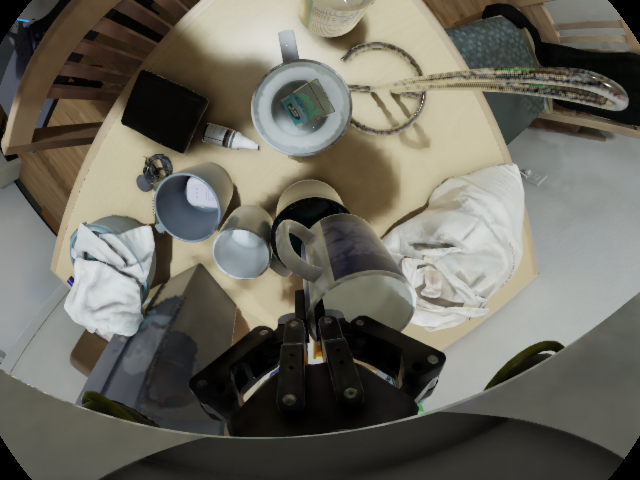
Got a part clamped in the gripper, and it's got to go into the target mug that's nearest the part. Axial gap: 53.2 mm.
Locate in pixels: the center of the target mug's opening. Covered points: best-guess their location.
(314, 239)
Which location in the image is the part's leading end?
(339, 249)
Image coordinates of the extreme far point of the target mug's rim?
(322, 271)
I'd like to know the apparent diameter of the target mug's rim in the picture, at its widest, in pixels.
80 px
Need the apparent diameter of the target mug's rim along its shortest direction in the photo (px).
70 px
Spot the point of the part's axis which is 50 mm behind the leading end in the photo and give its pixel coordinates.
(350, 280)
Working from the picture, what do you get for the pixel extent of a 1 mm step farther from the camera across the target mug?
0.8
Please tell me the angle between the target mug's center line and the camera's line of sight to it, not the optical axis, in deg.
29 degrees
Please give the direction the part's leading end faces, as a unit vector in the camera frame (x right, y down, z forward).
[-0.11, -0.47, 0.88]
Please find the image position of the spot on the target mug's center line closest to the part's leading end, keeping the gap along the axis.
(318, 265)
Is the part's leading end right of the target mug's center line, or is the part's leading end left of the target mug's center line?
Right
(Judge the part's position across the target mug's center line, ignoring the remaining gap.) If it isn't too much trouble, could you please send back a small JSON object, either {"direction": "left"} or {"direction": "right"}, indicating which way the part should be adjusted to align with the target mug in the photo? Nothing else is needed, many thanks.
{"direction": "left"}
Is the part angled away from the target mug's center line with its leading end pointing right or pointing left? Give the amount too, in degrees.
Left, 1 degree
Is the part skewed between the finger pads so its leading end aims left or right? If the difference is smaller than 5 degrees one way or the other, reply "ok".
ok
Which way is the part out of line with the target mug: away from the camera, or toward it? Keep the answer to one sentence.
It is out of line toward the camera.
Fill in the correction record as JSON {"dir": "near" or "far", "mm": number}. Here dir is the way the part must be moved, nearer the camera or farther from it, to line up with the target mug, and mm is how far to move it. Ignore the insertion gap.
{"dir": "far", "mm": 12.9}
